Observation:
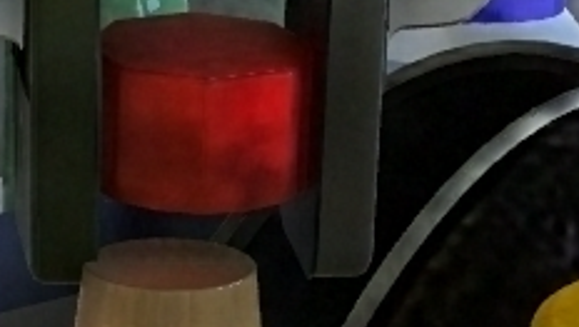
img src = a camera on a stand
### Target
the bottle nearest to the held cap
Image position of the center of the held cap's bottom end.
x=195, y=174
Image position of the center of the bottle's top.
x=170, y=263
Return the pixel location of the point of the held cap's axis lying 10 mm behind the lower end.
x=198, y=85
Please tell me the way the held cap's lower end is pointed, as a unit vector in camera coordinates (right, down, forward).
[-0.04, 0.94, 0.34]
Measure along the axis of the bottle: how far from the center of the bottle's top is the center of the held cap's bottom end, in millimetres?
7 mm
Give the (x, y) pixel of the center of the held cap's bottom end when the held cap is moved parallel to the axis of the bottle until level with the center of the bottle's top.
x=193, y=237
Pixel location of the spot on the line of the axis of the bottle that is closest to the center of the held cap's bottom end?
x=171, y=198
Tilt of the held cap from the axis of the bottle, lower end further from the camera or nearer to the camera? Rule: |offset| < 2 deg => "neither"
further
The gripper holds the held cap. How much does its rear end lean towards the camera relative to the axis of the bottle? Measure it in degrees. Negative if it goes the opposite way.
3
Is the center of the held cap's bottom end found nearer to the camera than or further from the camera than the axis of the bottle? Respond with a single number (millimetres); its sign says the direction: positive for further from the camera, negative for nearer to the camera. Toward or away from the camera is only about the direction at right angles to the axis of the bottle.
9
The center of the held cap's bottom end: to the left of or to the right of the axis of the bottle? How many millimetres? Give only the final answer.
2 mm right
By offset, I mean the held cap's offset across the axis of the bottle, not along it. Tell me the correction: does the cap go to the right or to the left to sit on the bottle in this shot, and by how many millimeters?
To the left, 2 millimeters
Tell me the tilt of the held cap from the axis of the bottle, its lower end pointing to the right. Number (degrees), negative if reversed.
-1
